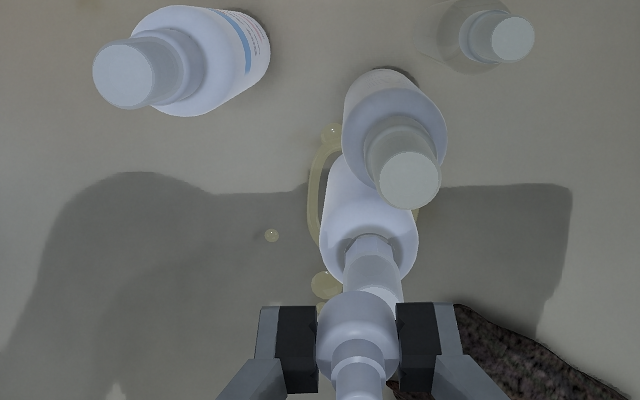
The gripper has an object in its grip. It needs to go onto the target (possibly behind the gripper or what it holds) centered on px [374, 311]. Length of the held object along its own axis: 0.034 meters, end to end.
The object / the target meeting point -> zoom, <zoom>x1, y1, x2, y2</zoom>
<zoom>250, 230, 420, 400</zoom>
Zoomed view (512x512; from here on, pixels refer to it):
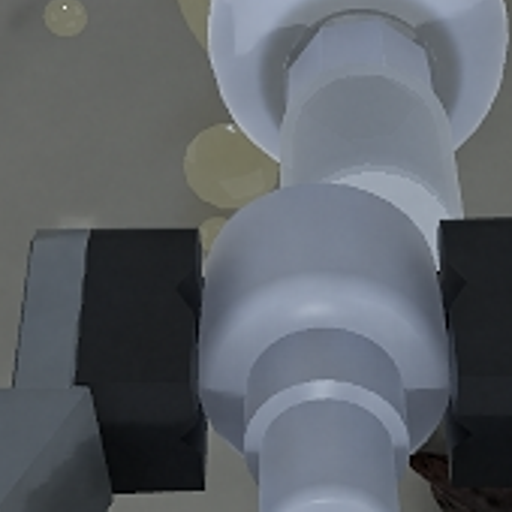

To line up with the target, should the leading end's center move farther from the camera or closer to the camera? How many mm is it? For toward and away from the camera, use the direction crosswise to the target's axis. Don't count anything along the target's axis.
closer, 3 mm

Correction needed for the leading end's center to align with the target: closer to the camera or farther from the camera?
closer

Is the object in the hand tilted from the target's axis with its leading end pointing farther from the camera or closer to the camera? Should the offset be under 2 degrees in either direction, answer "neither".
closer

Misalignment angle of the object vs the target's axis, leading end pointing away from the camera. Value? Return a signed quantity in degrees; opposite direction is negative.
-3

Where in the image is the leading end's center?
(320, 284)

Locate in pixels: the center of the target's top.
(373, 245)

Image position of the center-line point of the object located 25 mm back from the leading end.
(327, 466)

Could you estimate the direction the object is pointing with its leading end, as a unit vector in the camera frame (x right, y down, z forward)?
[0.04, -0.36, 0.93]

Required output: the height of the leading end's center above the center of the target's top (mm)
2 mm

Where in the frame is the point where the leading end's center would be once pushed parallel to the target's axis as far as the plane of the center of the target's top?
(320, 273)

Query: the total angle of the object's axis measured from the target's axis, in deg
3 degrees
